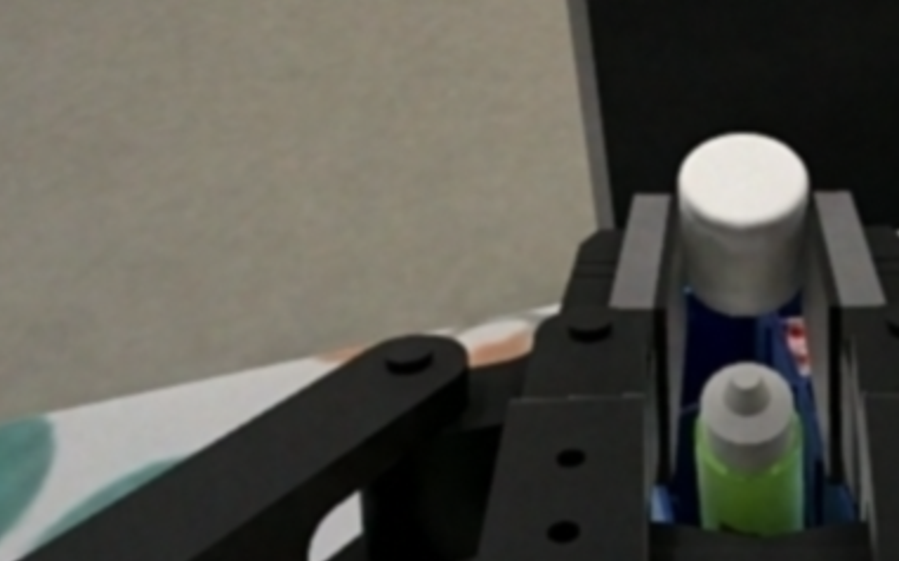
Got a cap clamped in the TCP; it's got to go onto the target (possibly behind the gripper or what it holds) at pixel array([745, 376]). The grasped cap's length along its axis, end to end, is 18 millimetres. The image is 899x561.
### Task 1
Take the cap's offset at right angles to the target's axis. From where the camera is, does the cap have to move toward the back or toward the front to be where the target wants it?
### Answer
back
